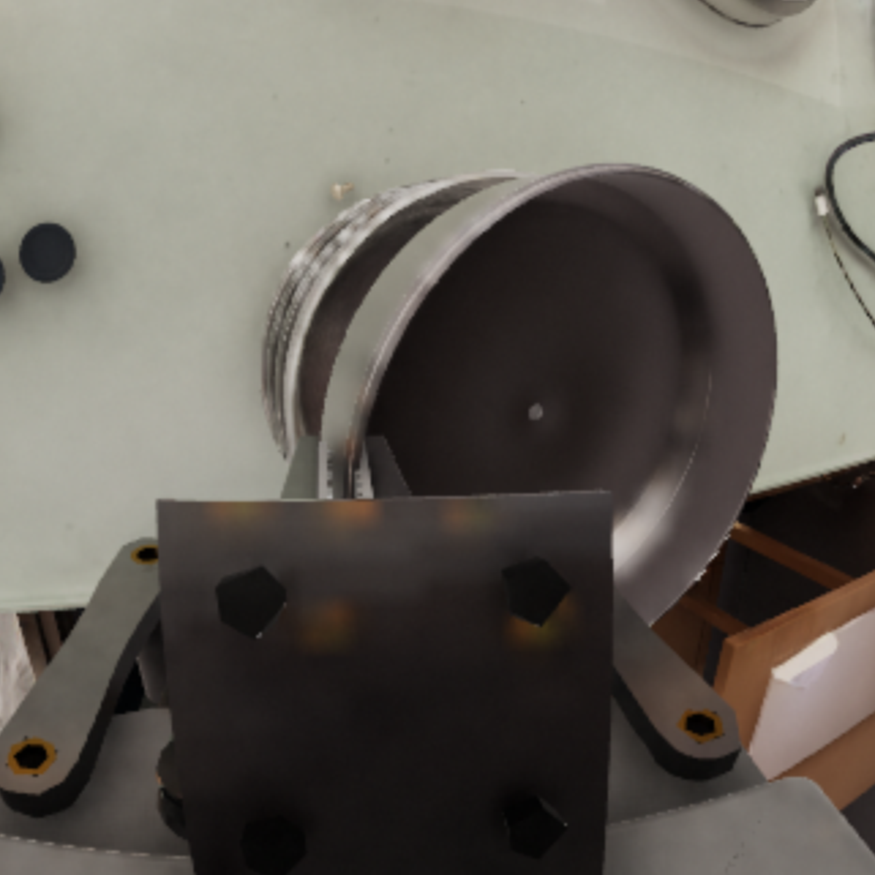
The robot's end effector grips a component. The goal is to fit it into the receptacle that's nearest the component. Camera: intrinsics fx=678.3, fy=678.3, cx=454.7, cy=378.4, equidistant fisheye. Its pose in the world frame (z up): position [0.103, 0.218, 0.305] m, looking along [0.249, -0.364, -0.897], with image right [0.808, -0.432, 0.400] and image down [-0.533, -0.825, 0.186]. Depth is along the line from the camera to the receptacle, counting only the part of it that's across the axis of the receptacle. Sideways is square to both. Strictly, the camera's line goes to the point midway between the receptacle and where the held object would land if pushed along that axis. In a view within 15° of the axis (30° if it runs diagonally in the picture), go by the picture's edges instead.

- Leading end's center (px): (533, 410)
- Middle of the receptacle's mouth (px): (512, 398)
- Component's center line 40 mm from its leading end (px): (615, 452)
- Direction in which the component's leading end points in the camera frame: [-0.49, -0.26, 0.84]
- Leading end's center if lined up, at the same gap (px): (538, 410)
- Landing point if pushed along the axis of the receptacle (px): (506, 398)

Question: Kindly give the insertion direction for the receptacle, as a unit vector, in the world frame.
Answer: [0.00, 0.00, -1.00]

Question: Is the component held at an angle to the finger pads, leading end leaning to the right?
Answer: No

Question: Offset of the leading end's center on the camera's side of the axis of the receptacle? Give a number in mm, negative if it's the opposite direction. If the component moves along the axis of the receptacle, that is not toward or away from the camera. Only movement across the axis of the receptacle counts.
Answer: 2

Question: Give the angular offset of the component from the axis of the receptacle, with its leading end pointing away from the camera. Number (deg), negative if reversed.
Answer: -7.0

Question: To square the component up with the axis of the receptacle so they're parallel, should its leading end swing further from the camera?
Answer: Yes
